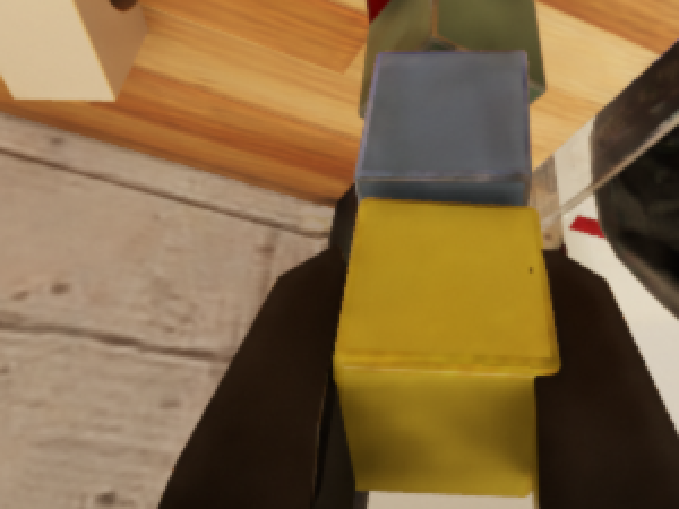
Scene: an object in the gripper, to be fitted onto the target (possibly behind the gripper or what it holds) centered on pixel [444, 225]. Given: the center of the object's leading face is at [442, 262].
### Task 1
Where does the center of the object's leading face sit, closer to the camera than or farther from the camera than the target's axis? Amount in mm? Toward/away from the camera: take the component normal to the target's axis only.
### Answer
2.0 mm farther

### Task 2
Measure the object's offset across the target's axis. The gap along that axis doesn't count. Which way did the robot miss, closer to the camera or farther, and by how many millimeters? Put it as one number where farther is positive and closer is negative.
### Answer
+2.0 mm

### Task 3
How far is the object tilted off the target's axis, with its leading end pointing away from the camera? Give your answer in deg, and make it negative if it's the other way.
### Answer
14

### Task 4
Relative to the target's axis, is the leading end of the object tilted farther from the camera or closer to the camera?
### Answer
farther

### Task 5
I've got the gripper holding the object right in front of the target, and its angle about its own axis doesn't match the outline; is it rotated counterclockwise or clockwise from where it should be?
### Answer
It's rotated 5° clockwise from where it should be.

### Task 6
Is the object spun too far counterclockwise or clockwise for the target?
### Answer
Clockwise

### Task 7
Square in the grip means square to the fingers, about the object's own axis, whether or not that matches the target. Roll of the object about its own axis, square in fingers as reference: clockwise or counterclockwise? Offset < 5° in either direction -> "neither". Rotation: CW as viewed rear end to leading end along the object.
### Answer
clockwise

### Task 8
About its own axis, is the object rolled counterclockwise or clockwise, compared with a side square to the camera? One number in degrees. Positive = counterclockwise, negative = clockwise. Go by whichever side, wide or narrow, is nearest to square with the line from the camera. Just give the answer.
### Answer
-5
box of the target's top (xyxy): [352, 176, 534, 268]
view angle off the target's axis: 60°
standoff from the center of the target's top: 5.6 mm
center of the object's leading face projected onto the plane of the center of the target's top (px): [442, 232]
